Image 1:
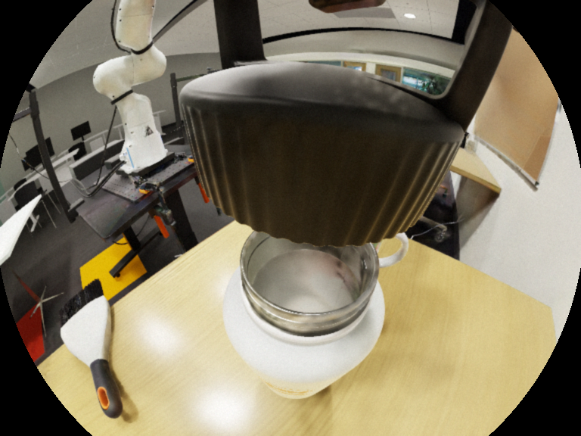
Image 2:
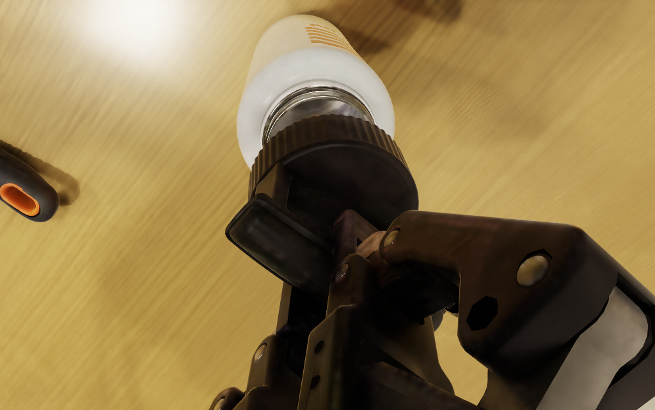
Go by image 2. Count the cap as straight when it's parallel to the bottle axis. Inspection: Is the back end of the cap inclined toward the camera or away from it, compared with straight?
The back end is inclined 11° away from the camera.
